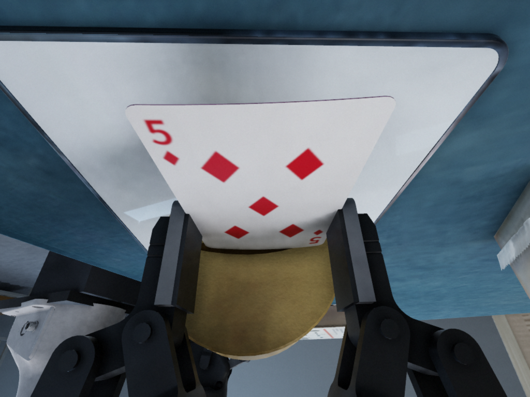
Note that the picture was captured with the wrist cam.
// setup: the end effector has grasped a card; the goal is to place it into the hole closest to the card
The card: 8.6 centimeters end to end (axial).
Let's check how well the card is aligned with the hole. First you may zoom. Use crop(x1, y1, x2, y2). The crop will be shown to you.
crop(90, 30, 390, 330)
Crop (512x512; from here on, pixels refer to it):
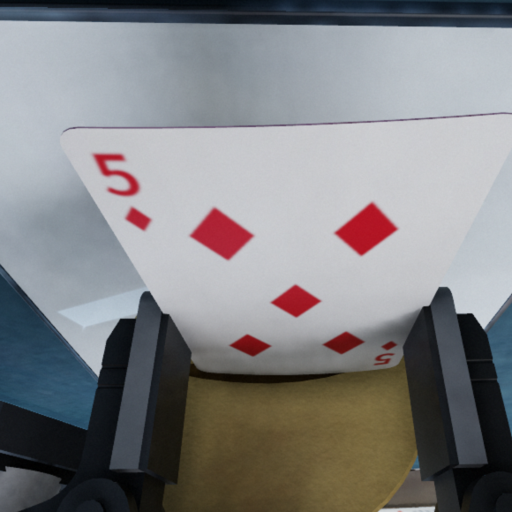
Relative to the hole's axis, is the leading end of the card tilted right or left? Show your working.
Leading end at (298, 371)
50 mm back along its center line: (295, 279)
If it were straight, that would be at (304, 265)
The difference has a component of 8.6 px left
At about 5.47 px/mm, that's 8.6 / 5.47 = 1.6 mm
Its rear end leans asin(1.6 / 50) = 2° that way, so its leading end points right
So: right
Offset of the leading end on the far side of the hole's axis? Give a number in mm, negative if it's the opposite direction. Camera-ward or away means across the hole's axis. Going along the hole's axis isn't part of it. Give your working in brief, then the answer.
Leading end at (298, 371), hole at (269, 373)
Gap along the axis ≈ 7.8 mm
Pushed straight in, it lands at (297, 382)
Its miss has a component of 9.7 px towards the camera
Scale that way ≈ 3.24 px/mm
Offset = 9.7 / 3.24 = 3.0 mm
So: -3.0
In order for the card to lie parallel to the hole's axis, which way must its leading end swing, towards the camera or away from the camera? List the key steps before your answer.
If it were straight, the card would be seen about 23° from end-on
It's seen about 19° from end-on
Its rear end leans 23 - 19 = 4° towards the camera, so its leading end points away from the camera
So: towards
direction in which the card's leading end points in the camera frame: [0.01, 0.49, 0.87]
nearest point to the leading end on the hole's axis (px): (268, 362)
